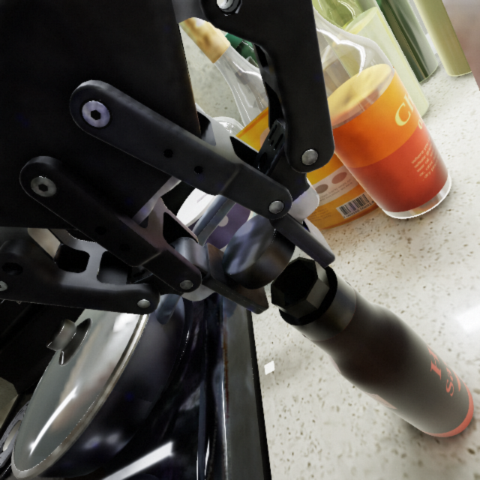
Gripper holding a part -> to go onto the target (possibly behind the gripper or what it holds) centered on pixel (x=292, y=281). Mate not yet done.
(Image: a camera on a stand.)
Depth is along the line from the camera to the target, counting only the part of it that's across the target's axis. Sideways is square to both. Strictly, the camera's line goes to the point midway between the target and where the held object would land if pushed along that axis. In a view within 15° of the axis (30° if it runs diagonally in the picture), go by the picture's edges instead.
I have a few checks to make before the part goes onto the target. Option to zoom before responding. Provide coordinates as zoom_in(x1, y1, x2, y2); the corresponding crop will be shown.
zoom_in(220, 200, 340, 320)
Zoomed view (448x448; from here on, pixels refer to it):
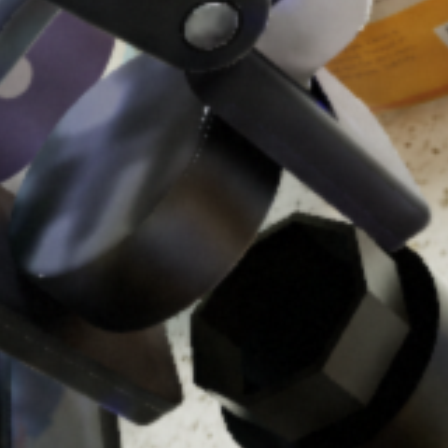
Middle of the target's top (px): (272, 304)
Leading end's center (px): (177, 214)
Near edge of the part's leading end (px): (240, 266)
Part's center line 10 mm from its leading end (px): (118, 166)
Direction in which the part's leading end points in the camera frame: [0.70, 0.57, 0.43]
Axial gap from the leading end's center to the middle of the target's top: 15.9 mm
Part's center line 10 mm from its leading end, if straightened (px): (120, 166)
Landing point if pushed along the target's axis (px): (260, 284)
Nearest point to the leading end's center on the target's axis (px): (187, 233)
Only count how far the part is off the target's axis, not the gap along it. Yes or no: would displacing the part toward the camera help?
Yes
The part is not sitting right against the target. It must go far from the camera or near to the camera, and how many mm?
Near to the camera, by 4.2 mm.
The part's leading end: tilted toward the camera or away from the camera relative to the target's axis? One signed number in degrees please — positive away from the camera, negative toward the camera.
-2
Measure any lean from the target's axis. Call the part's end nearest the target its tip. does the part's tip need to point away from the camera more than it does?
yes
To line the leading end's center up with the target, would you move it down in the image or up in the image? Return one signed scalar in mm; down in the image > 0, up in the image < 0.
+0.9
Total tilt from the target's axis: 2°
